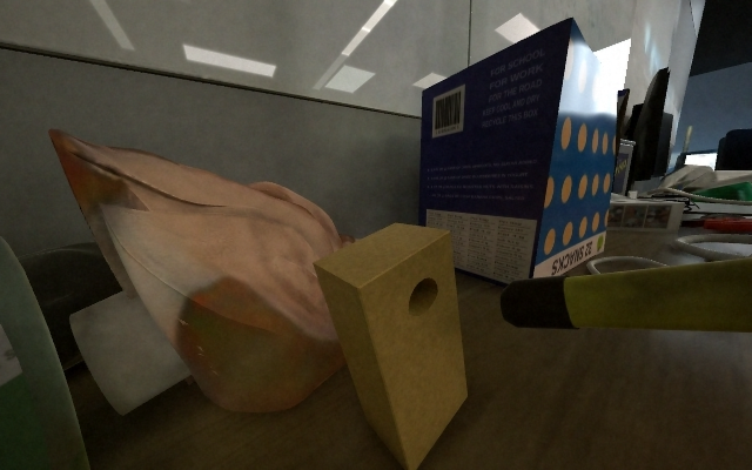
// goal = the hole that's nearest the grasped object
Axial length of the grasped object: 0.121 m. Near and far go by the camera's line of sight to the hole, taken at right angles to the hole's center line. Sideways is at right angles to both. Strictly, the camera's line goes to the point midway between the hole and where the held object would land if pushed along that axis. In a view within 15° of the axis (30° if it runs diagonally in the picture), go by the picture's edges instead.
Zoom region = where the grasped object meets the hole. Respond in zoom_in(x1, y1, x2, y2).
zoom_in(290, 20, 740, 470)
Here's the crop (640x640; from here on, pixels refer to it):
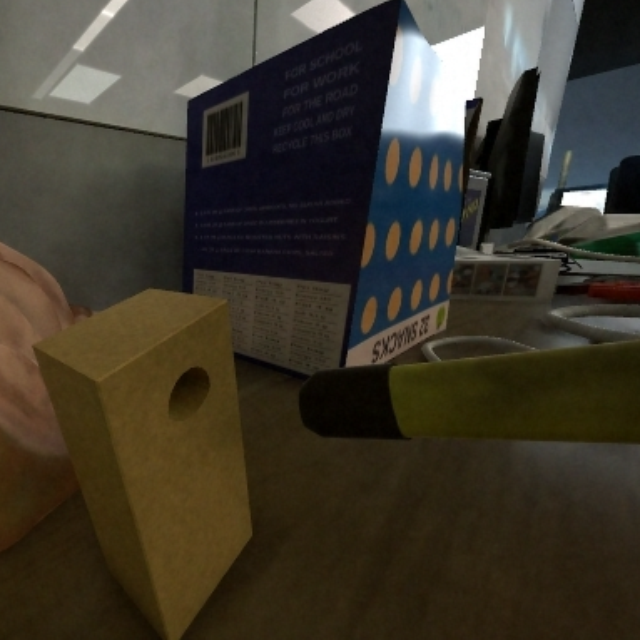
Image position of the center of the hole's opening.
(189, 393)
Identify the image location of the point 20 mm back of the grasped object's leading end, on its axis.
(462, 402)
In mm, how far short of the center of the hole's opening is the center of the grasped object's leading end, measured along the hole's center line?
25.3 mm
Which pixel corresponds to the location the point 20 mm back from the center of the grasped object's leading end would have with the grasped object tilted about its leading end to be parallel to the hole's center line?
(465, 457)
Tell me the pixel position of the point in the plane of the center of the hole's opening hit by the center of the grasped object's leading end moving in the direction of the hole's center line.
(198, 365)
